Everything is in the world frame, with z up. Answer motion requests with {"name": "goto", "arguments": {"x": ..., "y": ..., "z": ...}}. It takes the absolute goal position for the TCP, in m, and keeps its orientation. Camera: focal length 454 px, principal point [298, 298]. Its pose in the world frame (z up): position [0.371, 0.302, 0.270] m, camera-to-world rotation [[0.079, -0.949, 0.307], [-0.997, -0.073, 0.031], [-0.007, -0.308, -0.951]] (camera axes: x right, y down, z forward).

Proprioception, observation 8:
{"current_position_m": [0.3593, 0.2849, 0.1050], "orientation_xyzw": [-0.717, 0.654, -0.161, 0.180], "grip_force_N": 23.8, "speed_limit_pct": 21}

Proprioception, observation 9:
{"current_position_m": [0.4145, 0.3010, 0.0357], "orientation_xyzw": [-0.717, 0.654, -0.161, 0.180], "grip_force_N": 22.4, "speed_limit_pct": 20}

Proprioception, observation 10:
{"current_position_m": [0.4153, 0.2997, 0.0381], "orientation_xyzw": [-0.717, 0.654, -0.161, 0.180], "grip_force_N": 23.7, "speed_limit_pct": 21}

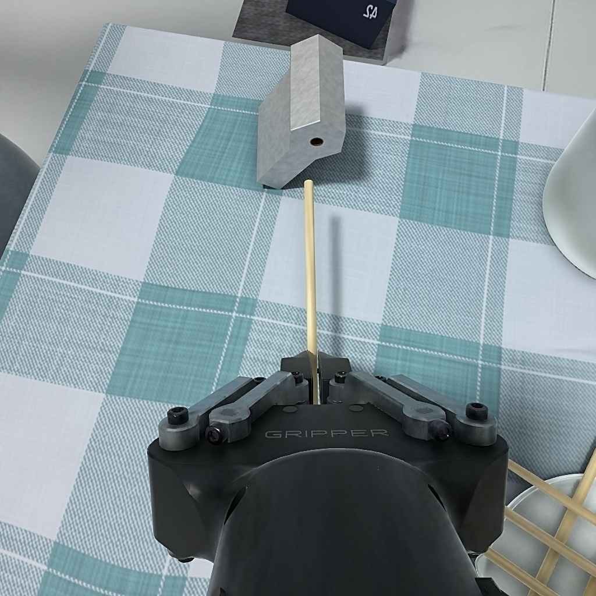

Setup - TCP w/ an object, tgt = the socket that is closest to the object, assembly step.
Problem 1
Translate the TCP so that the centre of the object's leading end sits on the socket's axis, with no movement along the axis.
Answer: {"name": "goto", "arguments": {"x": 0.4157, "y": 0.2949, "z": 0.0392}}
